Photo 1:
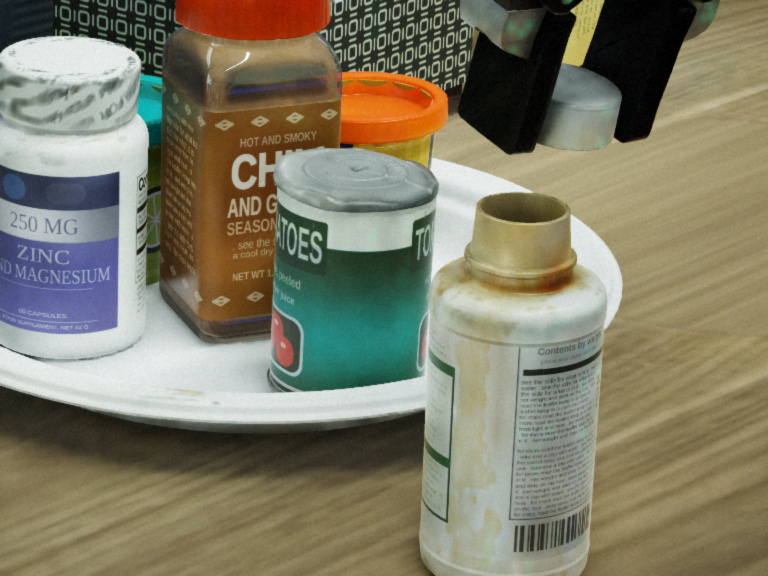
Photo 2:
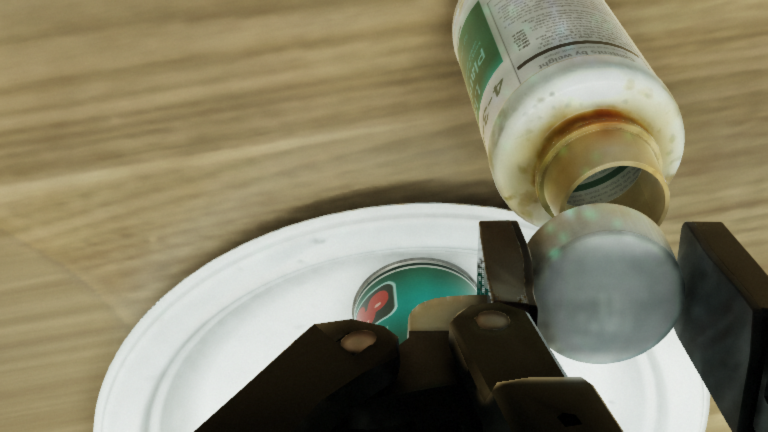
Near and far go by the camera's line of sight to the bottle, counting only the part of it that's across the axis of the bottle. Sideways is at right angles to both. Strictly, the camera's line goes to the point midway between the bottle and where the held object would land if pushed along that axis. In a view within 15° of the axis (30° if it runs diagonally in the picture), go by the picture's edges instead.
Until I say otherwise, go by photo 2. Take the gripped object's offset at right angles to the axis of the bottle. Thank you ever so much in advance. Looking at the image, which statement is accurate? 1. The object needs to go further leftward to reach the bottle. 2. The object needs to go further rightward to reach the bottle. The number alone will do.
2
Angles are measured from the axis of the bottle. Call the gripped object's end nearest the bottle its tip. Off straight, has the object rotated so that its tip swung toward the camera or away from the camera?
Away from the camera
